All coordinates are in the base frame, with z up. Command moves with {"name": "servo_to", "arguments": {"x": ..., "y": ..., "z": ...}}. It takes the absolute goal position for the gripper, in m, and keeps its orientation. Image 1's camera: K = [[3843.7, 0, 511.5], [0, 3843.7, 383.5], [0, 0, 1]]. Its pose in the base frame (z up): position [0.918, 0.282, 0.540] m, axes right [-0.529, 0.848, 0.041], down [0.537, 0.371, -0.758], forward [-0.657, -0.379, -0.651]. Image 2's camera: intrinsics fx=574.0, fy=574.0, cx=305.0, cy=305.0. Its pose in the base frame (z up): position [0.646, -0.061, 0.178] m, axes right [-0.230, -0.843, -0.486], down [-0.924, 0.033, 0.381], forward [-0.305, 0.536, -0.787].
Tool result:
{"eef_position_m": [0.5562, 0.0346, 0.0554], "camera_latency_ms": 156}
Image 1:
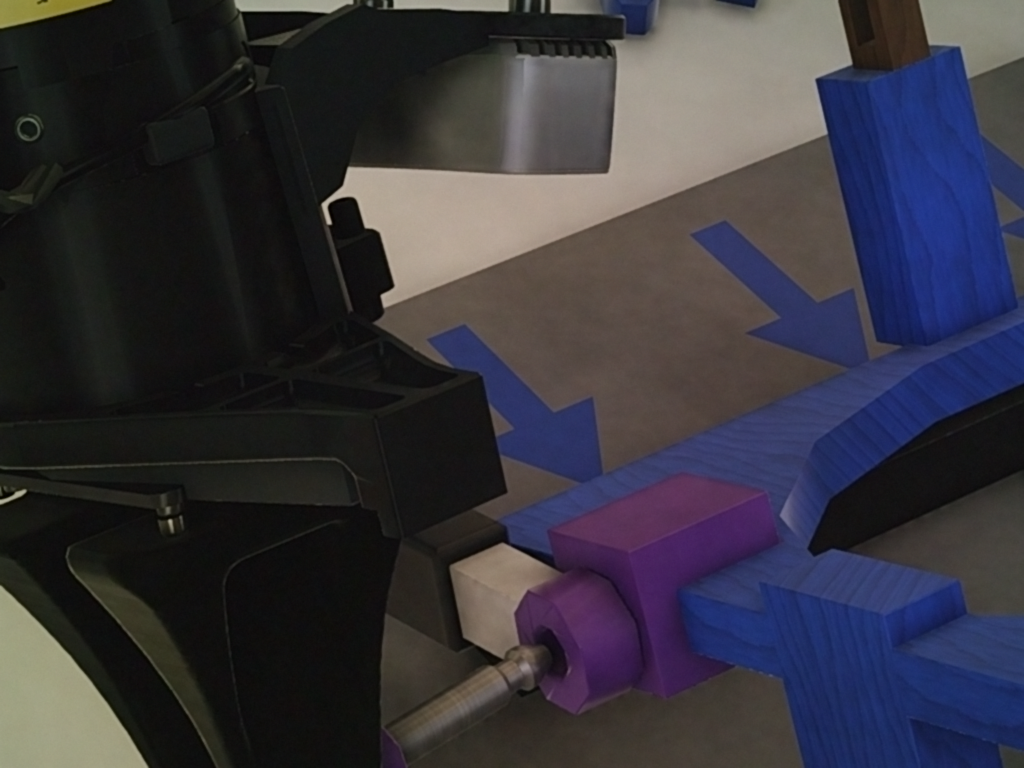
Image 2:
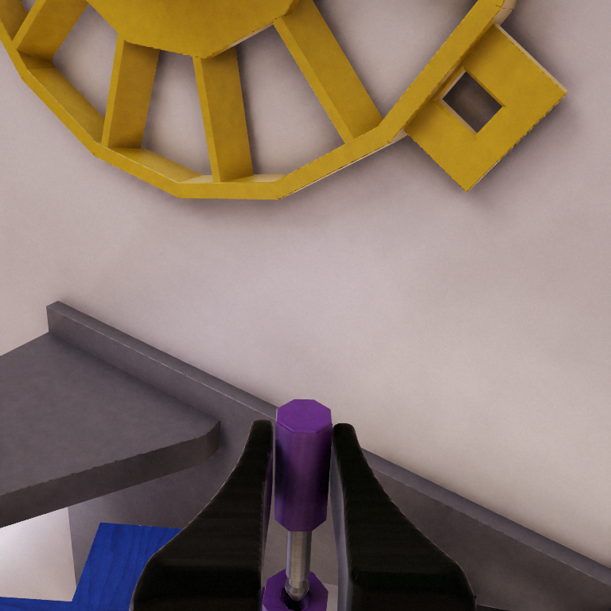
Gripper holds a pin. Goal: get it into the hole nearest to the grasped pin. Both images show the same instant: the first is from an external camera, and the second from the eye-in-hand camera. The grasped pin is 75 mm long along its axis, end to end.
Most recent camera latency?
156 ms
